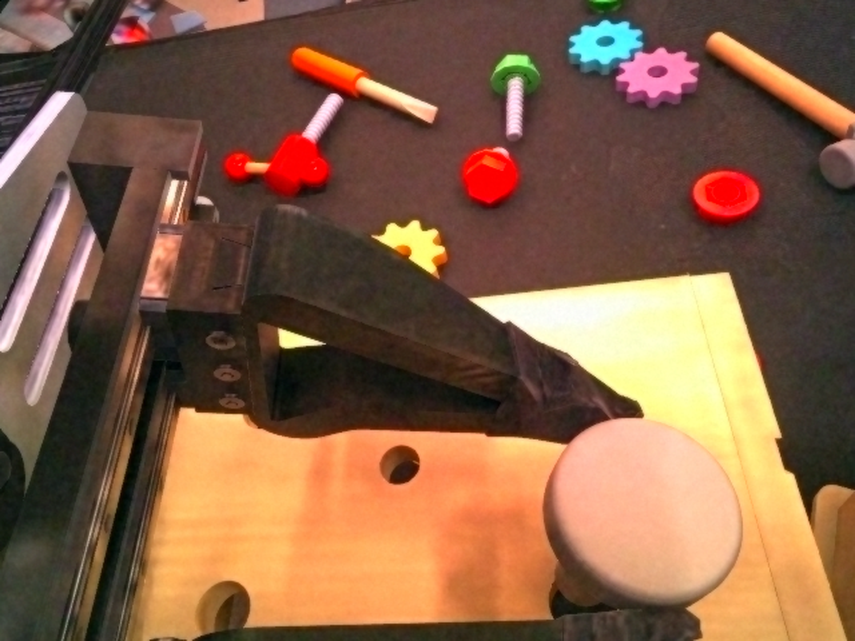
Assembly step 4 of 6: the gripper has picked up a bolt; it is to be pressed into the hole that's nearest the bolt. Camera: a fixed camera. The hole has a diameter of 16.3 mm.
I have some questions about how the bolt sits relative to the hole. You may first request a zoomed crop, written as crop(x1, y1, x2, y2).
crop(480, 451, 670, 641)
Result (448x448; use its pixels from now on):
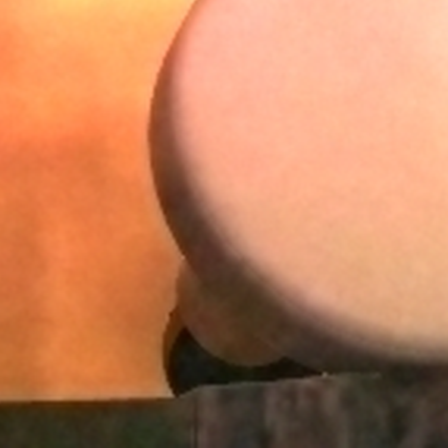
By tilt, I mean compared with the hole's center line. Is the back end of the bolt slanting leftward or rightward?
It slants rightward.
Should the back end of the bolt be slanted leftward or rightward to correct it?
It should be slanted leftward.
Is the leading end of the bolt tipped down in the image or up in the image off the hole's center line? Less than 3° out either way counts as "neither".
neither
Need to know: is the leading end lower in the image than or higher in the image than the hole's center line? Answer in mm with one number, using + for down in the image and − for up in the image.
-5.4
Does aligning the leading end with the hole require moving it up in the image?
No
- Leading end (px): (241, 296)
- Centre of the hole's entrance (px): (242, 357)
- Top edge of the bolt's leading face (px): (232, 229)
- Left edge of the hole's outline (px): (162, 360)
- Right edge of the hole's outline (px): (323, 353)
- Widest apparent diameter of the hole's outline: 174 px
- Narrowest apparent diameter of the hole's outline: 156 px
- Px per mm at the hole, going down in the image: 10.4
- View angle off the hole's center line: 12°
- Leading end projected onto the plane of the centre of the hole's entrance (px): (241, 302)
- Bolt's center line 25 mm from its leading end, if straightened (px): (239, 228)
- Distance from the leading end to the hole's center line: 5.4 mm
